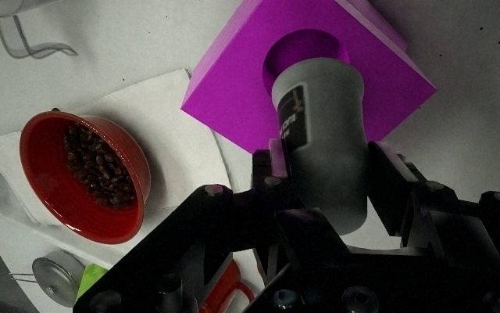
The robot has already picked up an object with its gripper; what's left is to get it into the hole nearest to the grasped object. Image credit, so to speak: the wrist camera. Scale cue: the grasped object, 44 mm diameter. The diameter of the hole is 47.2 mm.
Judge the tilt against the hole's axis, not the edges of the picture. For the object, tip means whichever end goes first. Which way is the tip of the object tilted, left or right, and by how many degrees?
Right, 7 degrees
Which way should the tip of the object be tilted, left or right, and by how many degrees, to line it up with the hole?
Left, 7 degrees
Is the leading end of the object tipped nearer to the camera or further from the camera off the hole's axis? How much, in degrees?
20° nearer
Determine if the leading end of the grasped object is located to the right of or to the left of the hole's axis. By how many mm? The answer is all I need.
3 mm right
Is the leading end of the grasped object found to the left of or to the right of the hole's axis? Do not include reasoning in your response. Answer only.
Right
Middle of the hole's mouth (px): (305, 72)
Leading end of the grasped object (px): (316, 91)
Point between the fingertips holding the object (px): (323, 161)
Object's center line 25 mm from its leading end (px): (320, 131)
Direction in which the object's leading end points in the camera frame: [0.02, -0.83, 0.56]
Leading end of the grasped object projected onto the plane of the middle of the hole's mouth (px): (311, 70)
